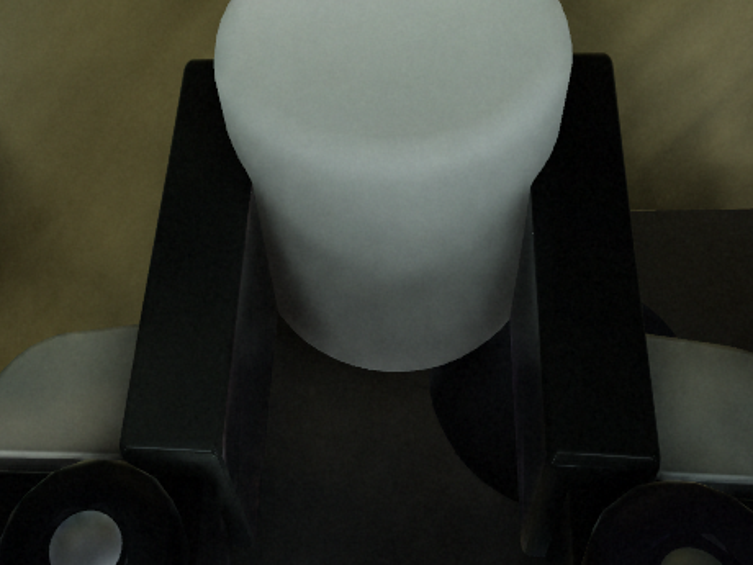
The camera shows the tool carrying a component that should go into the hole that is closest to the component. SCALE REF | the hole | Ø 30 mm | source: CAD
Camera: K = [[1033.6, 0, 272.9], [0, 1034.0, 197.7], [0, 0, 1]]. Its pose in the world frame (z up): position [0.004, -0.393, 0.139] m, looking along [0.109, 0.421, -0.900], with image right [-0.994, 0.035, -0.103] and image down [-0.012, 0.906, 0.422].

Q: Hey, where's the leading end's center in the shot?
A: [393, 262]
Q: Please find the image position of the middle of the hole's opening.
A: [562, 385]
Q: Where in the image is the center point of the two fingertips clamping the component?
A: [393, 128]
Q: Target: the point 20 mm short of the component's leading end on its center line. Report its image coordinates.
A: [390, 130]
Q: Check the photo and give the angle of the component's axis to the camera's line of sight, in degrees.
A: 34.3
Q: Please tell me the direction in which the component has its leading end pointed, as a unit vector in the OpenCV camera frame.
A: [0.10, 0.61, 0.78]
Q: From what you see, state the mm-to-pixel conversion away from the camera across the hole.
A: 8.0
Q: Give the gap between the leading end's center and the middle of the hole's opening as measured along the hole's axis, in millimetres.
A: 21
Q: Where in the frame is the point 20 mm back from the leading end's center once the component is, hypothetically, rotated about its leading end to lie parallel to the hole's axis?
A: [397, 139]
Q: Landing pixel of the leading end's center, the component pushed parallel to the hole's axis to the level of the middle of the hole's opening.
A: [391, 354]
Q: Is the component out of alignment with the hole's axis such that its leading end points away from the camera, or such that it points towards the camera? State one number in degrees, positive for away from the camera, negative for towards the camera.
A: -2.3
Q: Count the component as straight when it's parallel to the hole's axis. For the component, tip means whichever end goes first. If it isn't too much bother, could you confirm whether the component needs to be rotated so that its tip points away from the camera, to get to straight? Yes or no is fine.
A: Yes
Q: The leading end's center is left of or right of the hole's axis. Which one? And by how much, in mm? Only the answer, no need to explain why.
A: 20 mm left
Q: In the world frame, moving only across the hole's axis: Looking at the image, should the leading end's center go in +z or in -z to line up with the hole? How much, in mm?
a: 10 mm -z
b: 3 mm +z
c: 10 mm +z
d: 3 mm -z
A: b
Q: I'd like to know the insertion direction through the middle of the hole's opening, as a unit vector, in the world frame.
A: [0.00, 0.87, -0.50]
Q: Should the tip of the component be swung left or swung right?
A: It should be swung left.
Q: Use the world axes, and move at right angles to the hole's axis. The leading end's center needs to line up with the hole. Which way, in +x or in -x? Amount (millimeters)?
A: 19 mm -x
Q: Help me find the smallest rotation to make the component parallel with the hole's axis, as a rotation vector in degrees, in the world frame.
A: [-3, -1, -1]
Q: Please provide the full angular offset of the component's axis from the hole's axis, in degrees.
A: 3.0
